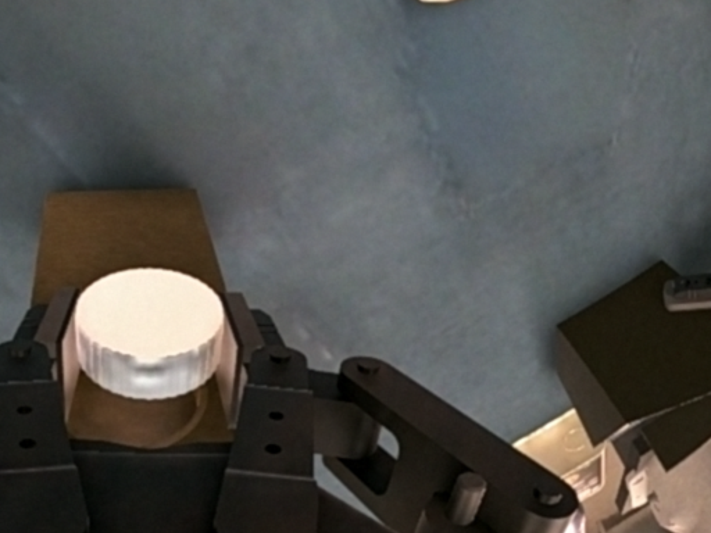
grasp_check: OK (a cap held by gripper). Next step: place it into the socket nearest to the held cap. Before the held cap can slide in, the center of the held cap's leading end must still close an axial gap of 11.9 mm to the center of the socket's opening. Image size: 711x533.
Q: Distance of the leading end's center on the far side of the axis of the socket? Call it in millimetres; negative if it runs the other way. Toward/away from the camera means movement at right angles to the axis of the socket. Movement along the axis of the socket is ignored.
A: 5

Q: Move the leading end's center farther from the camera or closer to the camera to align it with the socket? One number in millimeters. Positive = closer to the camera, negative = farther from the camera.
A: 5

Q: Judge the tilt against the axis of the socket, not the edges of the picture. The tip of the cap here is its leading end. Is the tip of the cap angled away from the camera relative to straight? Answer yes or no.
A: no

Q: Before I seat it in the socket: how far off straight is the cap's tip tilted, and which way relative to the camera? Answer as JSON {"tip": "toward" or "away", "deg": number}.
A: {"tip": "toward", "deg": 5}
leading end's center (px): [148, 348]
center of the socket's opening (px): [129, 389]
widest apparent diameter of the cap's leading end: 143 px
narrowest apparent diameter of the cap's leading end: 94 px
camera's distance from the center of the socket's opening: 16.0 cm
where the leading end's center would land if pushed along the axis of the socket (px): [148, 376]
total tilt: 5°
